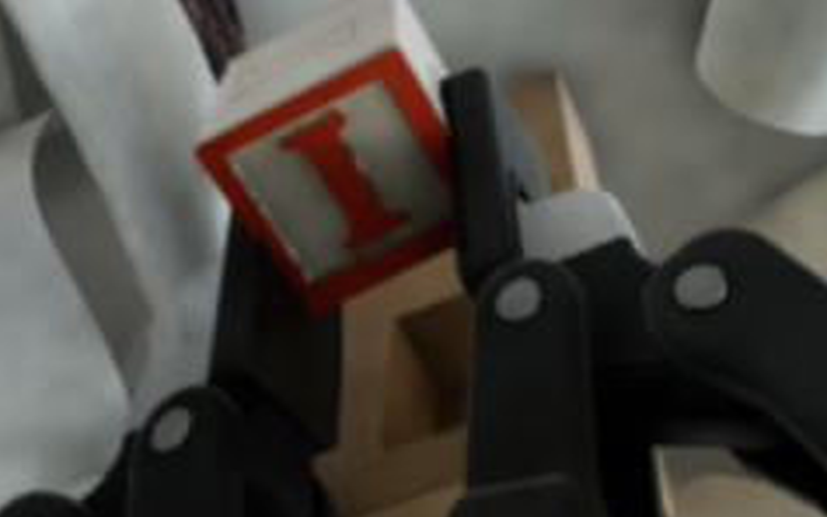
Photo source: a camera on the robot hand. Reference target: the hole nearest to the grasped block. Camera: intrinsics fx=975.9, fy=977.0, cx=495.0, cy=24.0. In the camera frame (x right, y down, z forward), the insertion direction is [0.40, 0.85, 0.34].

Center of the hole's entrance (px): (472, 349)
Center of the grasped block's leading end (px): (401, 215)
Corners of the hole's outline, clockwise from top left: (394, 318), (551, 259), (568, 387), (378, 454)
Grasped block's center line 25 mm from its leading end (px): (317, 79)
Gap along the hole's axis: 27 mm
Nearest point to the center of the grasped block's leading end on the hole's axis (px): (399, 216)
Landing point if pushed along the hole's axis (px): (473, 347)
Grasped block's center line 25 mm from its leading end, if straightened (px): (325, 75)

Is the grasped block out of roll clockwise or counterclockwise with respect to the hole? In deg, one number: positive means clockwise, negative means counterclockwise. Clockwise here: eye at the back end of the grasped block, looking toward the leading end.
-6

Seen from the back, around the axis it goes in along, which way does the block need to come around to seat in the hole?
Clockwise

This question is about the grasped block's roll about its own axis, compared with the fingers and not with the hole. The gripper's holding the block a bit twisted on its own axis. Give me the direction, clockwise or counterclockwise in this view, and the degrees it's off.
Counterclockwise, 7°

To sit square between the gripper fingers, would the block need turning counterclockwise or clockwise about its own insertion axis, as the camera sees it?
Clockwise

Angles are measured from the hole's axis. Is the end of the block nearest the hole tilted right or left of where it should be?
right

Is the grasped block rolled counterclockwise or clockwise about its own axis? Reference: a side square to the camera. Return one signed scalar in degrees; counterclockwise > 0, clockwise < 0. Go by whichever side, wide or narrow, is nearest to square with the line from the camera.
-14
